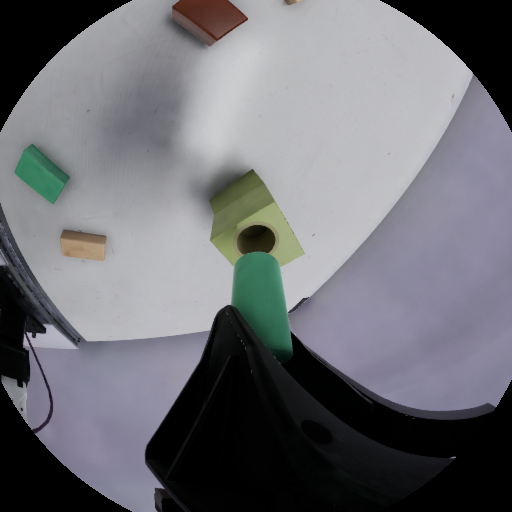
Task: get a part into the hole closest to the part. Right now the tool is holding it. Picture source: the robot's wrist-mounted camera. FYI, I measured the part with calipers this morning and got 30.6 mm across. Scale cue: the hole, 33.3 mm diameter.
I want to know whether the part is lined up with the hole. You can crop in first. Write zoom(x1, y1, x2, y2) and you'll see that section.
zoom(140, 190, 340, 390)
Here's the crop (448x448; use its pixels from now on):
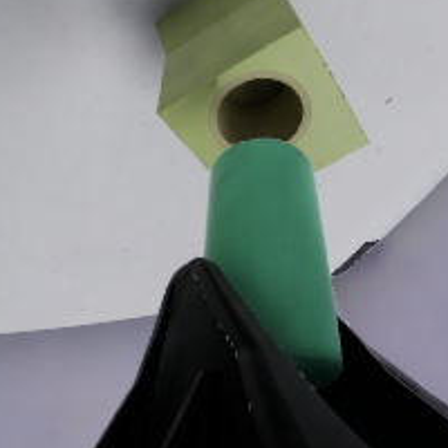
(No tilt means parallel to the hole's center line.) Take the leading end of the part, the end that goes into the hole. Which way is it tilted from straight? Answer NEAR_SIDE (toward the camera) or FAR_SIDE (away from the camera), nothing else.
NEAR_SIDE
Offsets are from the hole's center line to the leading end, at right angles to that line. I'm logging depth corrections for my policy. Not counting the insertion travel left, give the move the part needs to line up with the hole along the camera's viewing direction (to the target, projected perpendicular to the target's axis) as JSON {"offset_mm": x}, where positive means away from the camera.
{"offset_mm": 6.2}
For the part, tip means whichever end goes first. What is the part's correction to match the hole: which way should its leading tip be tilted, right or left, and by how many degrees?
Left, 6 degrees
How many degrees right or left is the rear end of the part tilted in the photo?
6° left.
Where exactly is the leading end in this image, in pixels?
(261, 175)
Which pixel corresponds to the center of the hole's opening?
(260, 116)
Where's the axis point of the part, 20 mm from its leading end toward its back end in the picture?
(263, 228)
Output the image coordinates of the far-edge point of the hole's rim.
(267, 151)
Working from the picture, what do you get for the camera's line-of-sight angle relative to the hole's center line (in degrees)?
33
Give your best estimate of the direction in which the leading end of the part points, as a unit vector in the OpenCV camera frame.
[-0.02, -0.64, 0.77]
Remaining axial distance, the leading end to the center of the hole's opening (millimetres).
40.6 mm
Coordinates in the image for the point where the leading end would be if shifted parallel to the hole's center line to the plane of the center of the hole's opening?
(248, 104)
